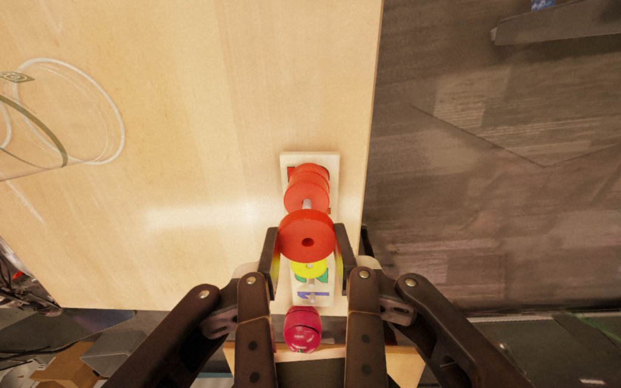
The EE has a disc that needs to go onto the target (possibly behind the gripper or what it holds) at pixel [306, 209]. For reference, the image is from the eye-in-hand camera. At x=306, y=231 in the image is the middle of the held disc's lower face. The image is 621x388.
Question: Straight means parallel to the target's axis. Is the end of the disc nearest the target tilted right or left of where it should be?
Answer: left

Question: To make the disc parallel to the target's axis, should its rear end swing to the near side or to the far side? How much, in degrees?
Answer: Near side, 2.8°

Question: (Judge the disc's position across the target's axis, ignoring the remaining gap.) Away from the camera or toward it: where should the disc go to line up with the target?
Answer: Away from it

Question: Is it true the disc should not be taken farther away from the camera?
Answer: No

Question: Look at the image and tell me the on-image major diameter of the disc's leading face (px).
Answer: 57 px

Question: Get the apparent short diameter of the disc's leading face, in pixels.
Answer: 43 px

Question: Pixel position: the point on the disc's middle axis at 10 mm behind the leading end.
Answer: x=306, y=242

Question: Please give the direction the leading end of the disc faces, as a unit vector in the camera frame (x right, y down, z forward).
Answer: [-0.03, -0.53, 0.85]

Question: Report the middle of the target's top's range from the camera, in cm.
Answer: 17.8 cm

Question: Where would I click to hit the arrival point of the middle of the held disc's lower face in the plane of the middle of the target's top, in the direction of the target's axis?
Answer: x=309, y=206
